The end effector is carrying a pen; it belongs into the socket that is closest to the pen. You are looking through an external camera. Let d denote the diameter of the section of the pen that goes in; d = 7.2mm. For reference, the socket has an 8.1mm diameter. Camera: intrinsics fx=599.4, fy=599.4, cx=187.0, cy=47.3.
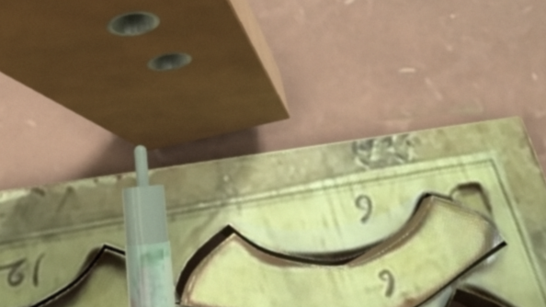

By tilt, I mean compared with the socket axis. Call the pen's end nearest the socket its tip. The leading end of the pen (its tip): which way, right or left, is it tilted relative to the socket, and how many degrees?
Right, 3°
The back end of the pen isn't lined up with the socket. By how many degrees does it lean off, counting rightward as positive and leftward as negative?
-3°
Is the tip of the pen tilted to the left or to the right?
The tip is tilted to the right.
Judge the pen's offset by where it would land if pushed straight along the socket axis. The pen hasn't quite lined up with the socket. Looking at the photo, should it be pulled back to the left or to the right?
It should be pulled back to the right.
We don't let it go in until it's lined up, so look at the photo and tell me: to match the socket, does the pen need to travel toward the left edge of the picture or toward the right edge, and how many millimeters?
Toward the right edge, 2 mm
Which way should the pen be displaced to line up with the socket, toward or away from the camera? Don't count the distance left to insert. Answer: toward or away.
toward
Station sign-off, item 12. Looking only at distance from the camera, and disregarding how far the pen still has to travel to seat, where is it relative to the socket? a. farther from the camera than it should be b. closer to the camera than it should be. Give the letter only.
a
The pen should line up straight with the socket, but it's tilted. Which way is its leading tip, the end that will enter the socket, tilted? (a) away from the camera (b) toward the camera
b
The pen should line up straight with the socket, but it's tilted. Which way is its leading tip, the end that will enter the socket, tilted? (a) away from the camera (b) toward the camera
b
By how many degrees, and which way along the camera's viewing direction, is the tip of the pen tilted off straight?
9° toward the camera
